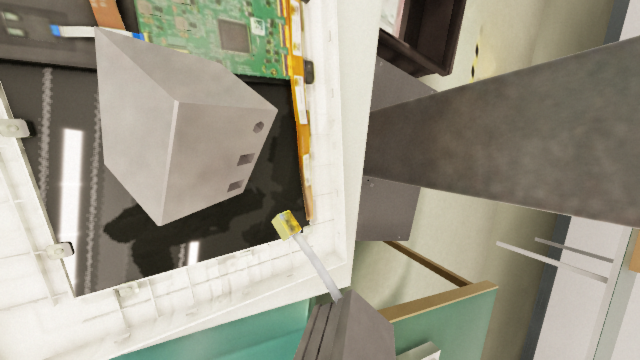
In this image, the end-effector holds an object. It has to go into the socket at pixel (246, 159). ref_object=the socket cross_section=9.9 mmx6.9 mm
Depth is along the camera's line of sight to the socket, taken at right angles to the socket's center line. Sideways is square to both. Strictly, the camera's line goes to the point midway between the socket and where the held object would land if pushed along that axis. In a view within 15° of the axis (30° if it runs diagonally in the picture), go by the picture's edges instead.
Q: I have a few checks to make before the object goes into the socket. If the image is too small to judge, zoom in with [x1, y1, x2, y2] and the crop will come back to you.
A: [170, 130, 340, 300]
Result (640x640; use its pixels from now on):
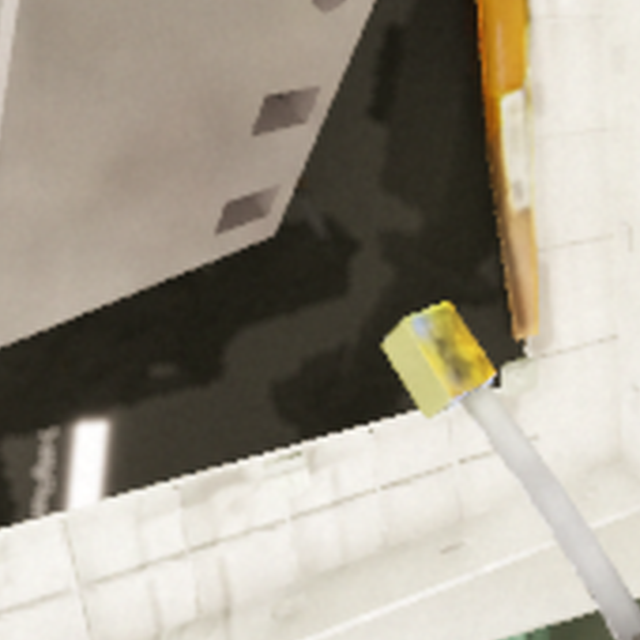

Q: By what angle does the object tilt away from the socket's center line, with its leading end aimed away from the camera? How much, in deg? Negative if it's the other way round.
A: 1

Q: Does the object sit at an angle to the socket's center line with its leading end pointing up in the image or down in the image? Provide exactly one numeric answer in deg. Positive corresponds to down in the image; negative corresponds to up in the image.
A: -14

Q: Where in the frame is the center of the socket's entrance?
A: [287, 110]

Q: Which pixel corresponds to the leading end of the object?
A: [415, 320]

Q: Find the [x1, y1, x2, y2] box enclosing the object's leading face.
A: [379, 299, 450, 341]

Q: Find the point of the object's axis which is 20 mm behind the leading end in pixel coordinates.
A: [502, 459]

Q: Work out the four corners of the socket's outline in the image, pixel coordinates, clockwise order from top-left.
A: [265, 95], [322, 84], [306, 123], [249, 137]

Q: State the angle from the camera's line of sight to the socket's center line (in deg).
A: 59

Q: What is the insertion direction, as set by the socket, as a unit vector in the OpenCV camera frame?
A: [-0.75, -0.63, 0.19]

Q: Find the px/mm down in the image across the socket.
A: 7.6

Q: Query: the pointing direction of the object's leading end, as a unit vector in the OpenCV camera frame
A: [-0.57, -0.78, 0.25]

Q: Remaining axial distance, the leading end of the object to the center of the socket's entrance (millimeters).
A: 32.4 mm

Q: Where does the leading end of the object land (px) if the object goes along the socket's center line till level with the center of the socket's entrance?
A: [244, 159]

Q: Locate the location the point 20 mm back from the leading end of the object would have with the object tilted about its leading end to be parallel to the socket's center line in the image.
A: [533, 431]
